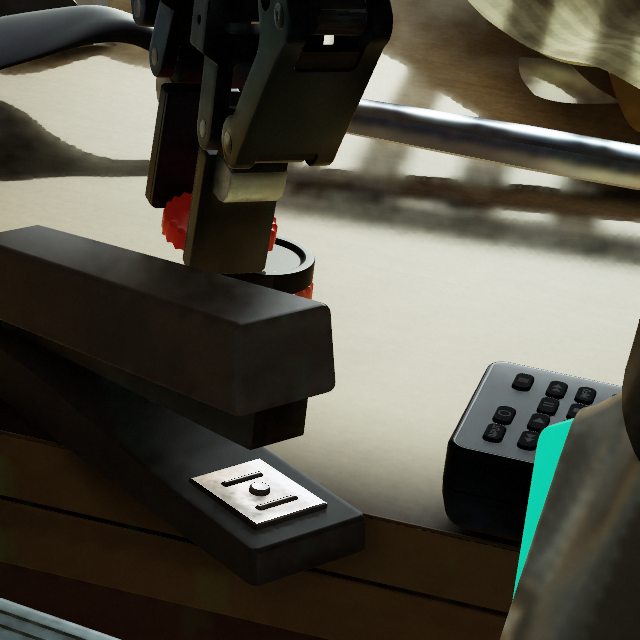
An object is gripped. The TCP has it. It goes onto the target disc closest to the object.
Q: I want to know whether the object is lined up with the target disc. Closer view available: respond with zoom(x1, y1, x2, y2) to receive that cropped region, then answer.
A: zoom(90, 100, 390, 400)
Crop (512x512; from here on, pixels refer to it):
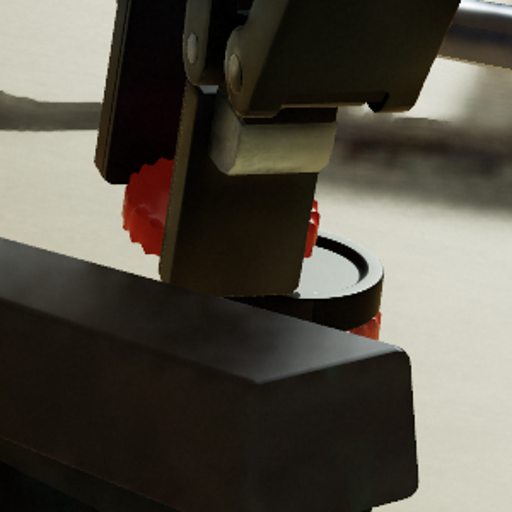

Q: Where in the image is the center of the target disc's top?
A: [288, 260]

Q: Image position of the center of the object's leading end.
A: [218, 233]

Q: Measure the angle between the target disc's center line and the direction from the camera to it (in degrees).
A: 68 degrees

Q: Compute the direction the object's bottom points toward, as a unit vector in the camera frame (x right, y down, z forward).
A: [-0.15, 0.85, 0.50]

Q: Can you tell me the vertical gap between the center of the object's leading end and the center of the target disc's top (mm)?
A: 6 mm

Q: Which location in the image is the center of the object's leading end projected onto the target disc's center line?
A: [291, 228]

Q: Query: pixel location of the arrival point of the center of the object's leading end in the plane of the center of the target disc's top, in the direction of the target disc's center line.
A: [214, 265]

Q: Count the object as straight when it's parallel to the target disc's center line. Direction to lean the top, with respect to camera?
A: Away from the camera.

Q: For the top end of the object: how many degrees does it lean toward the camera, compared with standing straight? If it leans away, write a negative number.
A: +6°

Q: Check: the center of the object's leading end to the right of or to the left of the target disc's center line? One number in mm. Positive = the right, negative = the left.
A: -12

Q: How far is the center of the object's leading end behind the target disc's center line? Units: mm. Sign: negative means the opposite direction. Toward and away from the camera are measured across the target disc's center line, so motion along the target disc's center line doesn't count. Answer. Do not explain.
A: -5

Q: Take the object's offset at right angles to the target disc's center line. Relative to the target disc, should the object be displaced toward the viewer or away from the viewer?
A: Away from the viewer
